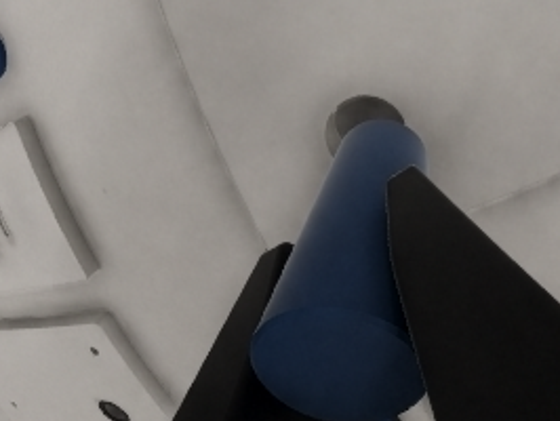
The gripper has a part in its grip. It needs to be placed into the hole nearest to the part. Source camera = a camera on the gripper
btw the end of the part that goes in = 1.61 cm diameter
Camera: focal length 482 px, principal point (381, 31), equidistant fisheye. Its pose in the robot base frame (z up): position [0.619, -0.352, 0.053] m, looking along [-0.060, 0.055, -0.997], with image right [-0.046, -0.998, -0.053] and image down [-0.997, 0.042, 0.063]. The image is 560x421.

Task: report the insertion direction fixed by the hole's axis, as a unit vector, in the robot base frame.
[0.00, 0.00, -1.00]
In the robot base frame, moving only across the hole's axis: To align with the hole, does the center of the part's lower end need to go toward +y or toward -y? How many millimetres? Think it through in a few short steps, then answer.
Move to the right ≈ -4.1 mm, along [-0.26, -0.97, 0.00]
Move further from the camera ≈ 0.3 mm, along [-0.97, 0.26, 0.00]
y: -4.1 × -0.97 + 0.3 × 0.26 = 4.1 mm
Final answer: +y, 4.1 mm
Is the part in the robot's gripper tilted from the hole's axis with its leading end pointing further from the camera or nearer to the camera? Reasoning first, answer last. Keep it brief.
If it were straight, the part would be seen about 19° from end-on
It's seen about 23° from end-on
Its tail end leans 23 - 19 = 4° further from the camera, so its leading end points nearer to the camera
Final answer: Nearer
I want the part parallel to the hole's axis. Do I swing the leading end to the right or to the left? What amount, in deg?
Left, 1 deg
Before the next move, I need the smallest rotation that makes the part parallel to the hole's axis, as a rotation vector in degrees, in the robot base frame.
[2, 4, 0]
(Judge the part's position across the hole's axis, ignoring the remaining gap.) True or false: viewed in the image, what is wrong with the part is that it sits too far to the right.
True
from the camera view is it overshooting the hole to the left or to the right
to the right
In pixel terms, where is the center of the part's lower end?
(382, 160)
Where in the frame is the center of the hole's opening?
(365, 135)
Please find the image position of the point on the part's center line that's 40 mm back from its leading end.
(350, 307)
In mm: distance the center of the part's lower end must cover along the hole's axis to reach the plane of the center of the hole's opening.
13.7 mm
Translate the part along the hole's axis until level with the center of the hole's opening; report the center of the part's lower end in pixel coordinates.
(385, 139)
